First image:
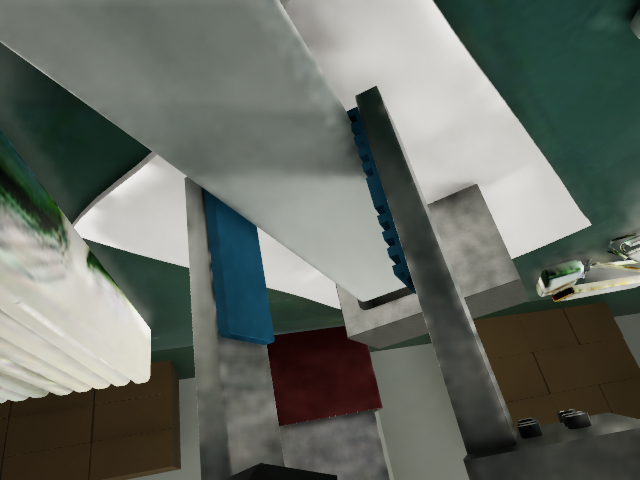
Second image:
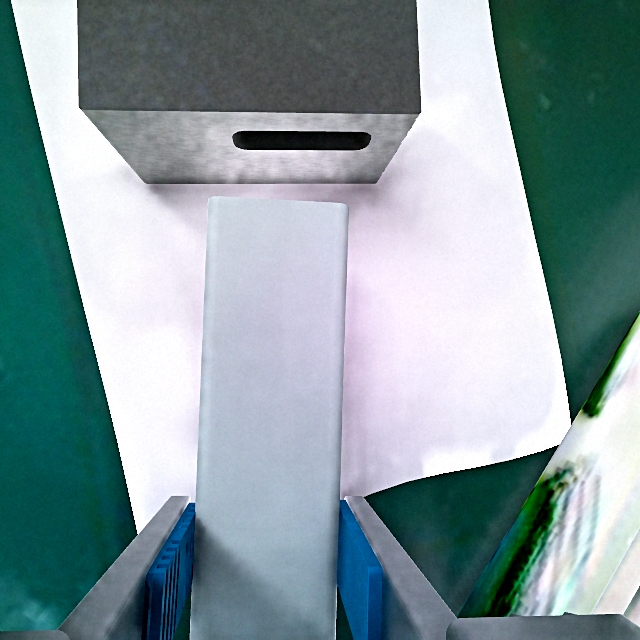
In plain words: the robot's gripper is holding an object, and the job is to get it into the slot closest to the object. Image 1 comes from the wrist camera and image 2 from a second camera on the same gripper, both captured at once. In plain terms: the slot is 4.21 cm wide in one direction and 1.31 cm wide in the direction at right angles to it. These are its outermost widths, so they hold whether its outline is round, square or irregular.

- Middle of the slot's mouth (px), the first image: [393, 287]
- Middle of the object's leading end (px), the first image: [394, 277]
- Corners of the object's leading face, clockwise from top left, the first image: [352, 281], [432, 250], [441, 273], [358, 303]
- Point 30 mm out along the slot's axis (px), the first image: [371, 272]
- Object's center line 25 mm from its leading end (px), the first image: [378, 260]
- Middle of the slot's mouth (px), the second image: [302, 141]
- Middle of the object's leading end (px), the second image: [279, 205]
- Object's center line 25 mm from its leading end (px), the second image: [276, 289]
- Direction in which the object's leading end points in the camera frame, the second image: [0.03, -1.00, 0.03]
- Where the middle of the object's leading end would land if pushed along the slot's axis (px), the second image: [277, 136]
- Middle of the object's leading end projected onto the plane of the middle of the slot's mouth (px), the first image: [408, 288]

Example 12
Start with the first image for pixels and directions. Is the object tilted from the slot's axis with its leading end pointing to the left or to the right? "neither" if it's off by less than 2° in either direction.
Left

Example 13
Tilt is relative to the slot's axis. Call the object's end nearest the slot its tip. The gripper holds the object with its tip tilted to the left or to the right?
The tip is tilted to the left.

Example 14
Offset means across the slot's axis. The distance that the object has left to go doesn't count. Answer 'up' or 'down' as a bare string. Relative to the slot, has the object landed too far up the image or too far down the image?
down

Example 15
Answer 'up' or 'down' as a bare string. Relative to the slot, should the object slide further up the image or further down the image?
up

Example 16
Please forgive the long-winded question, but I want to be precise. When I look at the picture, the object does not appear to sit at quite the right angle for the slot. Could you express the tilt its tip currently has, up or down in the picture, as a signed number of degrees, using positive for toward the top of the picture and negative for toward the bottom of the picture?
-2°

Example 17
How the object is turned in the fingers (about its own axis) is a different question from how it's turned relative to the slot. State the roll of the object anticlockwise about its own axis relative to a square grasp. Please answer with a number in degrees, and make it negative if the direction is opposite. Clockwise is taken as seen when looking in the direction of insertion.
2

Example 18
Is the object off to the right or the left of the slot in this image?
The right

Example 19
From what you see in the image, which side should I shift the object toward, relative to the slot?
The left

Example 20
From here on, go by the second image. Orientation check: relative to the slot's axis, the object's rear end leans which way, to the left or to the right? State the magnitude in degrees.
4° left

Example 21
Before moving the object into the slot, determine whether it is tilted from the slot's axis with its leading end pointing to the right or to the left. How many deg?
4° right

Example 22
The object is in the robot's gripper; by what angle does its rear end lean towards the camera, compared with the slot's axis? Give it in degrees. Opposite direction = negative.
-1
